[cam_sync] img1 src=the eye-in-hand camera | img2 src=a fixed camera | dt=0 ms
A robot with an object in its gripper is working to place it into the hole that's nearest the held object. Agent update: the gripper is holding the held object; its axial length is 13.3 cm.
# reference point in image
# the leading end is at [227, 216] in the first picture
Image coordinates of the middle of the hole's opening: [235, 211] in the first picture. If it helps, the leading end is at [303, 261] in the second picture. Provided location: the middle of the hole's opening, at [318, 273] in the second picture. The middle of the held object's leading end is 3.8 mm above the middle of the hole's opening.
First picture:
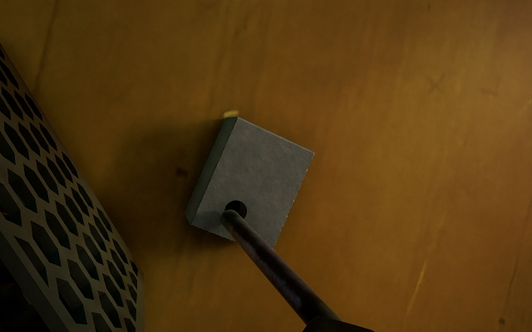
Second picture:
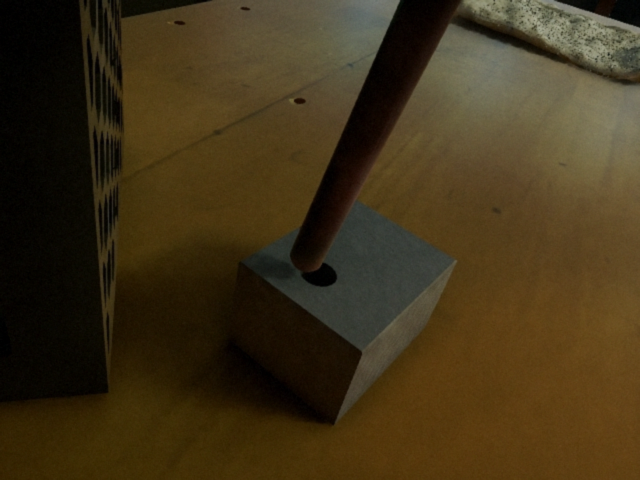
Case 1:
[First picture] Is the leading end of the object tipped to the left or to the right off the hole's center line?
Left
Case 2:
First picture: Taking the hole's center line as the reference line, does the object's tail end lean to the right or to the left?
Right
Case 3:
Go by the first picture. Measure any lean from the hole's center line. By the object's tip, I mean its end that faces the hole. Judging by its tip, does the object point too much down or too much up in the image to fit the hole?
up
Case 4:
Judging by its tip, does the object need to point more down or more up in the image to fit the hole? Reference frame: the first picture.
down
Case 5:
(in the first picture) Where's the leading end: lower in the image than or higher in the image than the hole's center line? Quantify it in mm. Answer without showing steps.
Lower, 2 mm
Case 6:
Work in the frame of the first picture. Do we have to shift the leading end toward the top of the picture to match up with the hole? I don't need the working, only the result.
Yes
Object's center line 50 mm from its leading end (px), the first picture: [270, 264]
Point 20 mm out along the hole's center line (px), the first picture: [244, 219]
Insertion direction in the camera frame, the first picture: [-0.26, -0.08, 0.96]
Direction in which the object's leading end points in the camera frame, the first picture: [-0.39, -0.26, 0.88]
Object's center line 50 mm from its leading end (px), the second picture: [370, 123]
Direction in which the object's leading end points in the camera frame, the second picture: [-0.30, 0.60, 0.74]
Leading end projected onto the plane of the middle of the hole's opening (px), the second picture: [301, 272]
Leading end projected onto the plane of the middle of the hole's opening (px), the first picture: [226, 215]
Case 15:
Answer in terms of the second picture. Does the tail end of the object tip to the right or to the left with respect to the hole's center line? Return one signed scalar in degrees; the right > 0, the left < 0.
8
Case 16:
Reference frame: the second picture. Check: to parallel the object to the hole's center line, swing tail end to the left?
Yes
